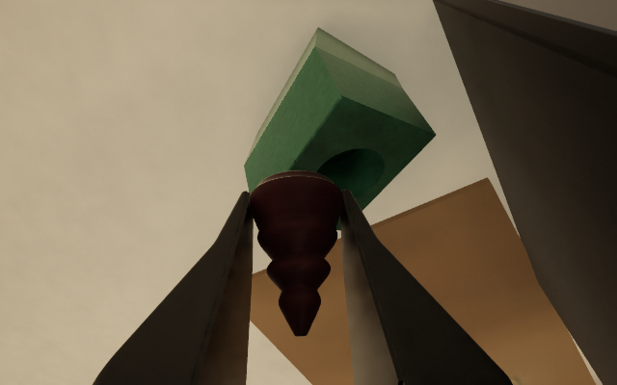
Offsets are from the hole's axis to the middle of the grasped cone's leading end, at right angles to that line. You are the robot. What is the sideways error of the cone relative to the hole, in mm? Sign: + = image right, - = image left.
-22.1 mm
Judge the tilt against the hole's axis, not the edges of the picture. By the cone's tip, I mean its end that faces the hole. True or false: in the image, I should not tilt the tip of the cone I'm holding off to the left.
False
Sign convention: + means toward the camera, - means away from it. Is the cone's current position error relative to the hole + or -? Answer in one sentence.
The error is +.
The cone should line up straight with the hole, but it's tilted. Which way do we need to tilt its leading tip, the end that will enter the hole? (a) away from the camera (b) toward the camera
a
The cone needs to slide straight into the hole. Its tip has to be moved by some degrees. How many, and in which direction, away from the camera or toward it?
9 degrees, away from the camera.
